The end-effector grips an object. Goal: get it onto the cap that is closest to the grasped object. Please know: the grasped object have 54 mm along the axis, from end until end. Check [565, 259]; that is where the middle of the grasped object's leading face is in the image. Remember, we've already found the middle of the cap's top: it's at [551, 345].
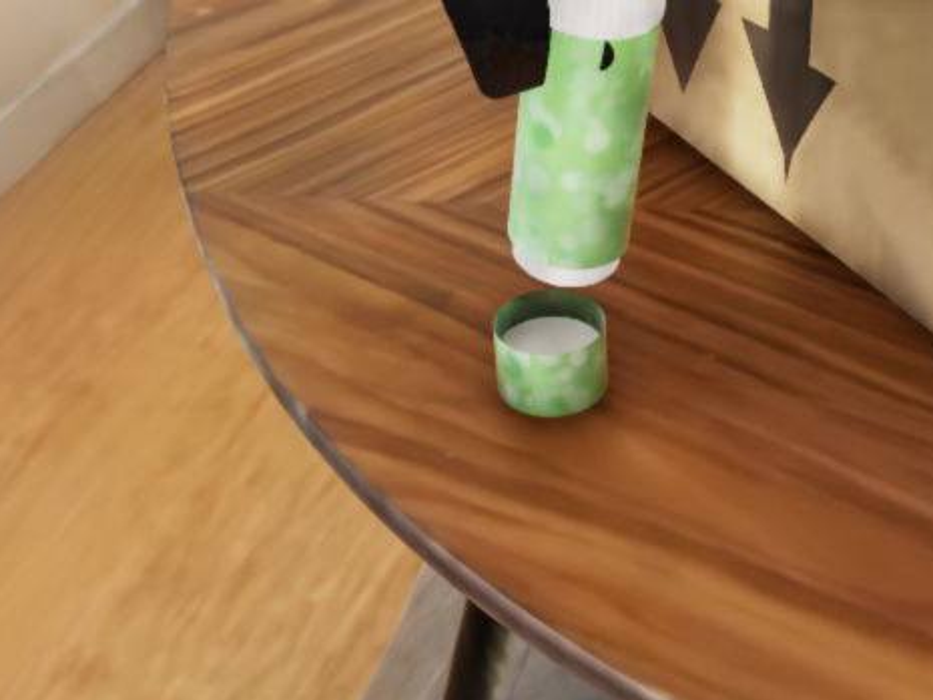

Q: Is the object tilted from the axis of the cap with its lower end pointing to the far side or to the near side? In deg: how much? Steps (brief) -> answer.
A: If it were straight, the object would be seen about 55° from end-on
It's seen about 54° from end-on
Its top leans 55 - 54 = 1° to the near side, so its lower end points to the far side
=> far side, 1°

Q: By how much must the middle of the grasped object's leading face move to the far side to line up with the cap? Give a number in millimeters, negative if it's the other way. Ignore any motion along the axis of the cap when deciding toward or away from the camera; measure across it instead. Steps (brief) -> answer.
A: Lower end at [565, 259], cap at [551, 345]
Gap along the axis ≈ 22.2 mm
Pushed straight on, it lands at [571, 374]
Its miss has a component of 30.1 px to the near side
Scale that way ≈ 3.79 px/mm
Offset = 30.1 / 3.79 = 7.9 mm
=> 7.9

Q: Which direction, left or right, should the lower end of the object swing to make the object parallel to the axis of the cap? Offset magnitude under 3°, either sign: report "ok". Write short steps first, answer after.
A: Lower end at [565, 259]
30 mm back along its center line: [584, 85]
If it were straight, that would be at [556, 82]
The difference has a component of 27.5 px right
At about 7.11 px/mm, that's 27.5 / 7.11 = 3.9 mm
Its top leans asin(3.9 / 30) = 7° that way, so its lower end points left
=> right

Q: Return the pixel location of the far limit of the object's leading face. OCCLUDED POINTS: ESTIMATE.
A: [563, 228]

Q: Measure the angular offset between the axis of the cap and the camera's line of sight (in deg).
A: 53°

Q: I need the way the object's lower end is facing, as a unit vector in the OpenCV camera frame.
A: [-0.08, 0.73, 0.68]
